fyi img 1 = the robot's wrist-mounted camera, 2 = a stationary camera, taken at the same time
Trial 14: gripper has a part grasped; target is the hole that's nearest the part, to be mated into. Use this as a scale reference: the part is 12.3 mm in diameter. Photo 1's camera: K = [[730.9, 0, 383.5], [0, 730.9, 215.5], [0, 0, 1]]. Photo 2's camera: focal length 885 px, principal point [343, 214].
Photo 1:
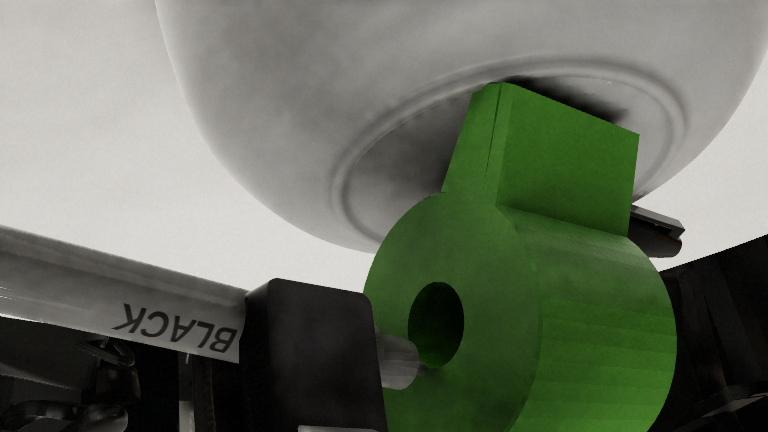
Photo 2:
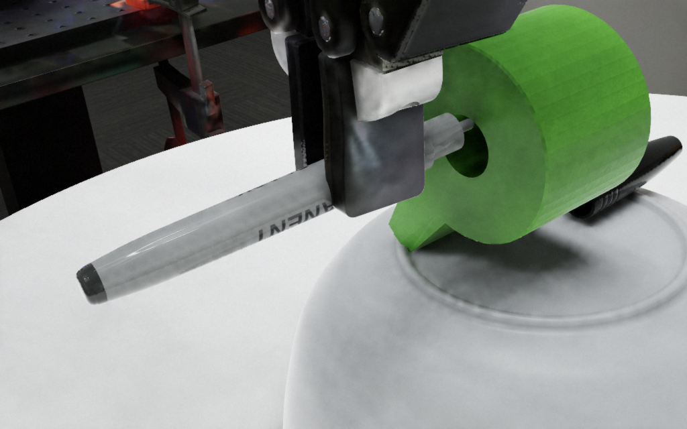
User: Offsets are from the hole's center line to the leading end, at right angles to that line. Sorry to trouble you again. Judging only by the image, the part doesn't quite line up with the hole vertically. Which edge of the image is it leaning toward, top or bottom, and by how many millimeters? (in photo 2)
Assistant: Top, 4.7 mm

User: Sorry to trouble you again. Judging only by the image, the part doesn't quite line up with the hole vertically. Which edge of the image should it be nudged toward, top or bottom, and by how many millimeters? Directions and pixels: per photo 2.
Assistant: Bottom, 4.7 mm

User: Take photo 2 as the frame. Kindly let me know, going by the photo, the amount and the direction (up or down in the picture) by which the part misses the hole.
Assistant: Up, 4.7 mm

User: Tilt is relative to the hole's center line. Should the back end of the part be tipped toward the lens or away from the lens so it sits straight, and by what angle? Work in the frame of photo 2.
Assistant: Toward the lens, 8.2°

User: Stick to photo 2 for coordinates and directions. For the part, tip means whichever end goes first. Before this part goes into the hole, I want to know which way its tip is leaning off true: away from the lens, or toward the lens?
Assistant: Toward the lens

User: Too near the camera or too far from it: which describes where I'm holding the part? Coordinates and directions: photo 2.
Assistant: Too near the camera.

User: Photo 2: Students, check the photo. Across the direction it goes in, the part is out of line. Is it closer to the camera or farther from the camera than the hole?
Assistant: Closer
